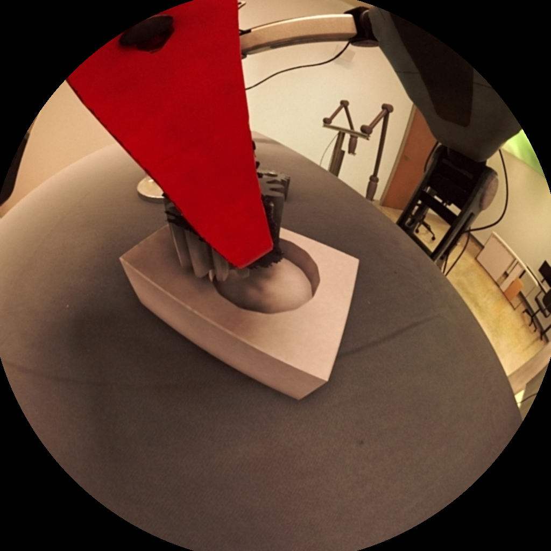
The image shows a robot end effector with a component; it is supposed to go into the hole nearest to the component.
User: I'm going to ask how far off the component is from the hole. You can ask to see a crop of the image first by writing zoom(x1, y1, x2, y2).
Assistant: zoom(90, 90, 360, 360)
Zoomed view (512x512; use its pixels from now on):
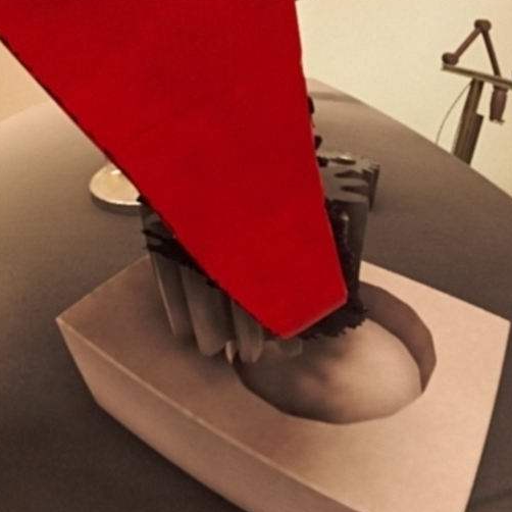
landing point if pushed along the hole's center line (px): (260, 300)
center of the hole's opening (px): (333, 334)
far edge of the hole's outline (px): (330, 274)
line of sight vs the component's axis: 52.8°
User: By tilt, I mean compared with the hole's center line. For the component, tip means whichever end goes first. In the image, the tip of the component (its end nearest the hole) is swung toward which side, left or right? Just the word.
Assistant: right
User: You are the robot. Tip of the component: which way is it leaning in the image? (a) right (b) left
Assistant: a
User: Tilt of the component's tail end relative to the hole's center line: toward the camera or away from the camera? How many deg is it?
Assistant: toward, 1.1°
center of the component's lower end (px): (260, 291)
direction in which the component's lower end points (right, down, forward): [-0.10, 0.69, 0.72]
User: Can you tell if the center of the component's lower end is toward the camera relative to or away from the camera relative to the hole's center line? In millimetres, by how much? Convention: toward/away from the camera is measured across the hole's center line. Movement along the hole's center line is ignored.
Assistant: away, 9.9 mm
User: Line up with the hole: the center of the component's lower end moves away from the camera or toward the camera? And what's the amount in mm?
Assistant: toward, 9.9 mm
